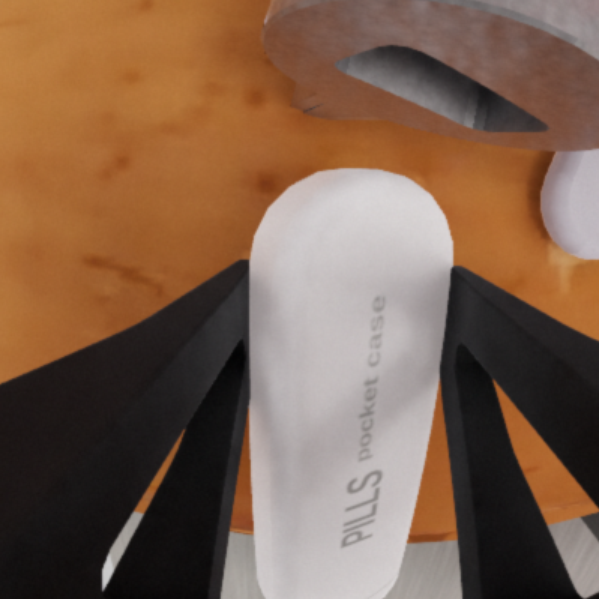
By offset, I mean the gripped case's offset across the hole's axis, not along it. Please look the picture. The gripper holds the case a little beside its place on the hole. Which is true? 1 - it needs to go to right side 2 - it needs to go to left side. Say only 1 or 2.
1
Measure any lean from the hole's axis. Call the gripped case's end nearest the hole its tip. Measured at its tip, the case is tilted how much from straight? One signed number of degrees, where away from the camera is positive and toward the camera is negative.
-5°
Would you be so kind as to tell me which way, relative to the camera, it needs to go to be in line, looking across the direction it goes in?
Toward the camera
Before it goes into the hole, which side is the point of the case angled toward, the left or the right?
It's angled toward the left.
